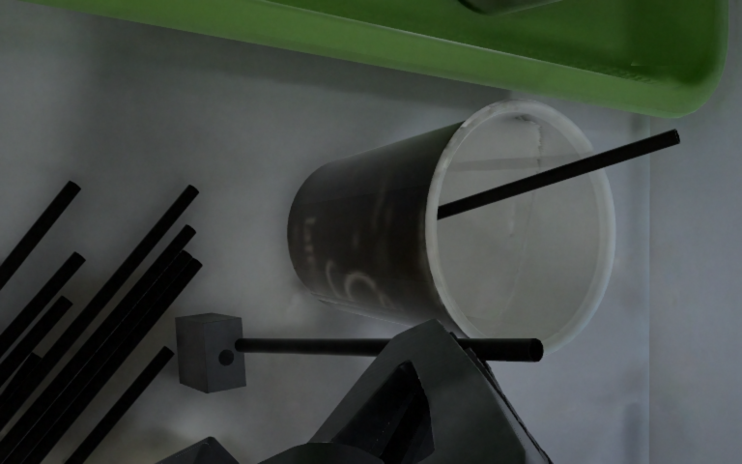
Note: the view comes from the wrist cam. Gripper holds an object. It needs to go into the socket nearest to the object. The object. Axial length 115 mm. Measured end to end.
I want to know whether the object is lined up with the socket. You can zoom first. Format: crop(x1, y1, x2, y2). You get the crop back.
crop(190, 300, 300, 410)
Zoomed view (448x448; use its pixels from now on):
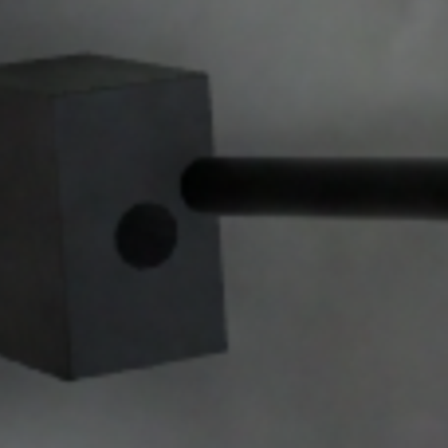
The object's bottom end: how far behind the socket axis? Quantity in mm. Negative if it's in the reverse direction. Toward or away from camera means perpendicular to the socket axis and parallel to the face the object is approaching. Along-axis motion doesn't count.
3.3
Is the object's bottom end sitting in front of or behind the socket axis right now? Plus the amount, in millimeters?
behind, 3.3 mm
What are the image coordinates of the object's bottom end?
(206, 185)
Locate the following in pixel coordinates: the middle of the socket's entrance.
(146, 235)
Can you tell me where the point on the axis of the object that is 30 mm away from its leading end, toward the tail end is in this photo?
(417, 189)
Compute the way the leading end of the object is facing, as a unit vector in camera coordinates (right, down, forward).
[-0.59, 0.11, 0.80]
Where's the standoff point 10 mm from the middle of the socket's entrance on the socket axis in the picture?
(205, 252)
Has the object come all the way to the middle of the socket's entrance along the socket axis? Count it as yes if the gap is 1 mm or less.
yes
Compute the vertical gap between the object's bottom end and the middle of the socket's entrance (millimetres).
0.3 mm
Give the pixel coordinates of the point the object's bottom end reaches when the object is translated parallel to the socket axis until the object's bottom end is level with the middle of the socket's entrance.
(204, 185)
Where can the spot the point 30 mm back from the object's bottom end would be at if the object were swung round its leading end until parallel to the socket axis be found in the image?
(401, 231)
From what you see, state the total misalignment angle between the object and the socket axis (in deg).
6°
